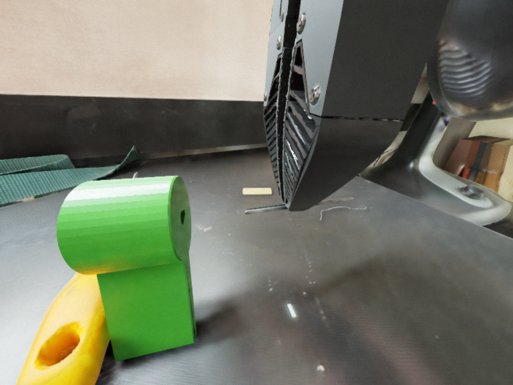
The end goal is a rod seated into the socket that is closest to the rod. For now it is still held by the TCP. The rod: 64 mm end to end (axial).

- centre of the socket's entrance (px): (183, 217)
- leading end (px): (244, 211)
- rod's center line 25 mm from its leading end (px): (289, 206)
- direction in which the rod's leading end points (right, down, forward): [-0.98, 0.11, -0.17]
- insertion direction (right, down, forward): [-0.98, 0.08, -0.19]
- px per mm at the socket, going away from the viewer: 0.6
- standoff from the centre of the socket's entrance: 28.1 mm
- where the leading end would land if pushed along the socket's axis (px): (189, 217)
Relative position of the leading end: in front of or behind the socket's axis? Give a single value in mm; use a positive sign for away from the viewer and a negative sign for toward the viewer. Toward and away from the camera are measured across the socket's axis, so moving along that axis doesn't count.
12.5
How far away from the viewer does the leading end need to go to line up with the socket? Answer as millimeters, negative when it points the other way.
-12.5
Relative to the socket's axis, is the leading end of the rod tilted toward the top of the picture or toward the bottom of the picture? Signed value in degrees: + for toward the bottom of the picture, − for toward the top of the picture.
1.4
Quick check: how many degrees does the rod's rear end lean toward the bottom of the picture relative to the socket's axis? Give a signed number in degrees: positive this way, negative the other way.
-1.4
